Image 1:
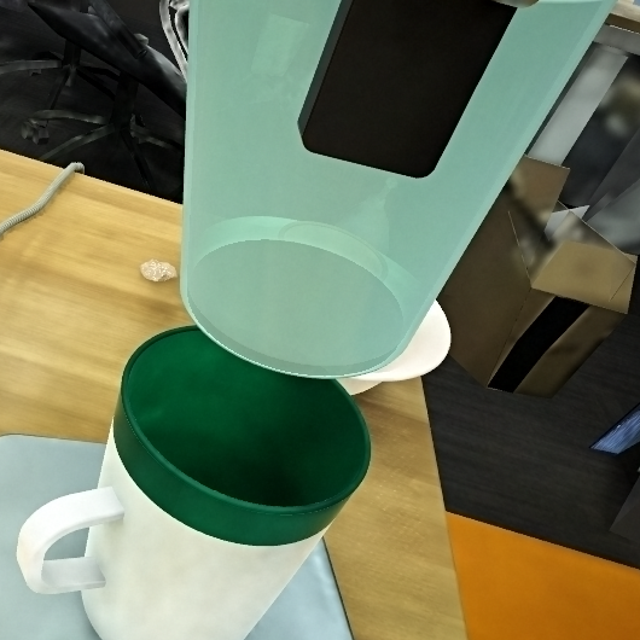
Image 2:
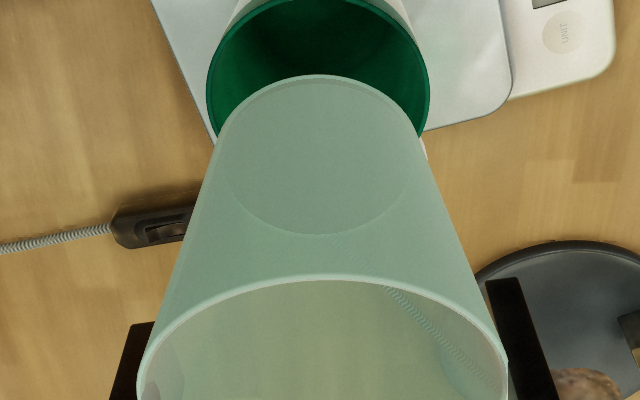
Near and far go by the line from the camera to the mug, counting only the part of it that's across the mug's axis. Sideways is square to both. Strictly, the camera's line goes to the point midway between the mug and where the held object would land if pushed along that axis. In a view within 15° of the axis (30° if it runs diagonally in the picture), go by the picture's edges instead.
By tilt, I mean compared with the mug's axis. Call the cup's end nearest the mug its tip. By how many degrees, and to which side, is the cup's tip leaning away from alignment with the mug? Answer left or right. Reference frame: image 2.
2.1 degrees, left

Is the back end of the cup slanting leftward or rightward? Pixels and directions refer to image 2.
It slants rightward.

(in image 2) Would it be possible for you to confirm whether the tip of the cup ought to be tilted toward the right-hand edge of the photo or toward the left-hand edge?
It ought to be tilted toward the right-hand edge.

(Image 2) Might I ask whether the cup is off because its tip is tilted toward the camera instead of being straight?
Yes

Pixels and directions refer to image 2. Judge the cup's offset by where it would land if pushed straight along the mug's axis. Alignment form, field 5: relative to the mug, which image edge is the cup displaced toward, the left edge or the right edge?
Right edge

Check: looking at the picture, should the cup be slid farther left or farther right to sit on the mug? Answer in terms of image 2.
Farther left
